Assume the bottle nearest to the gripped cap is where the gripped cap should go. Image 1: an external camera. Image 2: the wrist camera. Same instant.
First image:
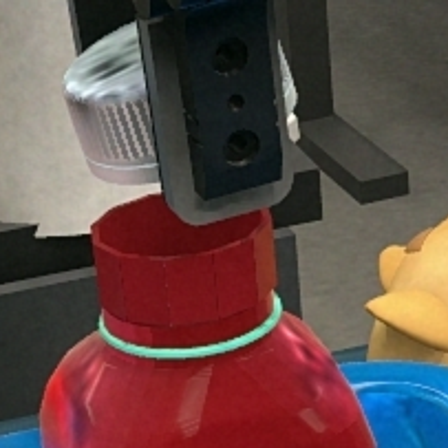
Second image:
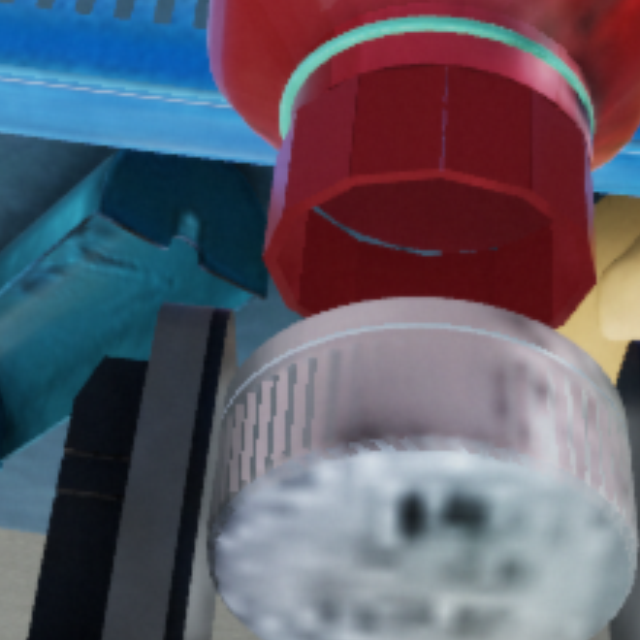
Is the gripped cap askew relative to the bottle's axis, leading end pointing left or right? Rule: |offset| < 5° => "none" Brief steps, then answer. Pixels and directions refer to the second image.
Leading end at [422, 444]
10 mm back along its center line: [422, 524]
If it were straight, that would be at [419, 536]
The difference has a component of 2.0 px right
At about 10.71 px/mm, that's 2.0 / 10.71 = 0.2 mm
Its back end leans asin(0.2 / 10) = 1° that way, so its leading end points left
Final answer: none
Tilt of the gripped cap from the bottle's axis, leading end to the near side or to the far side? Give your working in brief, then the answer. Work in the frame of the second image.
If it were straight, the gripped cap would be seen about 63° from end-on
It's seen about 50° from end-on
Its back end leans 63 - 50 = 13° to the near side, so its leading end points to the far side
Final answer: Far side
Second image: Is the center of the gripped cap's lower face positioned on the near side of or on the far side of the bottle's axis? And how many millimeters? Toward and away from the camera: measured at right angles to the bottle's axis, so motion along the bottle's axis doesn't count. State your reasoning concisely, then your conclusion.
The second image: leading end at [422, 444], bottle at [430, 272]
The first image: leading end at [191, 128], bottle at [179, 222]
Let g be the gap along the axis, d the offset away from the second image's camera, and s the offset to the right in the second image
s ≈ 0.0 mm
In the second image it looks 16.9 mm out along the axis: 0.83 g + 0.56 d = 16.9
In the first image it looks 3.8 mm across the axis (right is positive): 0.94 d - 0.34 s = 3.8
Solving: g = 17.6 mm, d = 4.0 mm
Final answer: Far side, 4.0 mm
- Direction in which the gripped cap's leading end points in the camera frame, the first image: [0.36, 0.80, 0.48]
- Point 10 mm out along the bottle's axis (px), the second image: [426, 355]
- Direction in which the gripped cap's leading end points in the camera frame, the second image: [-0.07, -0.56, 0.82]
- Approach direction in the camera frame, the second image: [-0.03, -0.73, 0.68]
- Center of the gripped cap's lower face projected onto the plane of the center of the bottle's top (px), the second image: [428, 293]
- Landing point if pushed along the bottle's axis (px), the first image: [200, 217]
